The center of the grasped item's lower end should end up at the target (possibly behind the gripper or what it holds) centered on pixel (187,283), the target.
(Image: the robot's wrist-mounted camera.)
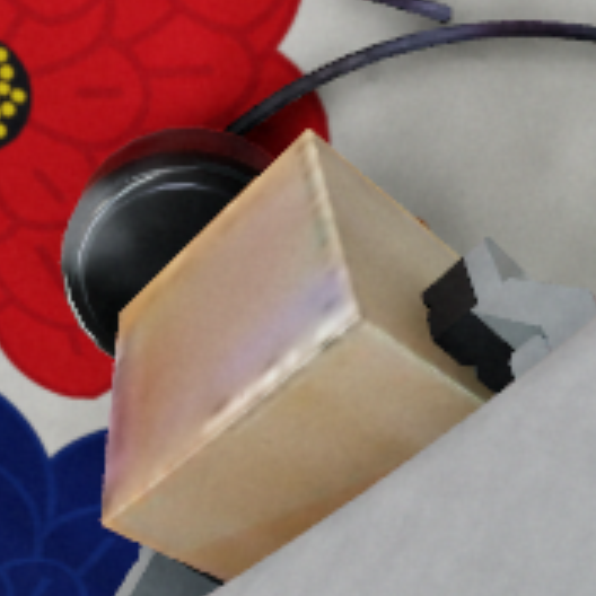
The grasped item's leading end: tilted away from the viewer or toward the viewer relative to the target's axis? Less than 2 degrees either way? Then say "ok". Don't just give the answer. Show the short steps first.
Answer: If it were straight, the grasped item would be seen about 30° from end-on
It's seen about 38° from end-on
Its tail end leans 38 - 30 = 8° away from the viewer, so its leading end points toward the viewer
So: toward
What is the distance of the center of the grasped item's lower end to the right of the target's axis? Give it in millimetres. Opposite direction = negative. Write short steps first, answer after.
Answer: Leading end at (309, 299), target at (187, 283)
Gap along the axis ≈ 11.7 mm
Pushed straight on, it lands at (305, 274)
Its miss has a component of 118.9 px to the right
Scale that way ≈ 4.35 px/mm
Offset = 118.9 / 4.35 = 27.3 mm
So: 27.3
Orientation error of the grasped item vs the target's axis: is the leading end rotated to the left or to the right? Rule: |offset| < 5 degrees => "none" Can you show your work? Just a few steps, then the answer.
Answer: Leading end at (309, 299)
50 mm back along its center line: (344, 475)
If it were straight, that would be at (335, 446)
The difference has a component of 10.7 px to the right
At about 5.92 px/mm, that's 10.7 / 5.92 = 1.8 mm
Its tail end leans asin(1.8 / 50) = 2° that way, so its leading end points to the left
So: none
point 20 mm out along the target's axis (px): (182, 328)
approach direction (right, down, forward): [-0.09, -0.35, 0.93]
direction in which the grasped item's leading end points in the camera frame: [-0.13, -0.48, 0.87]
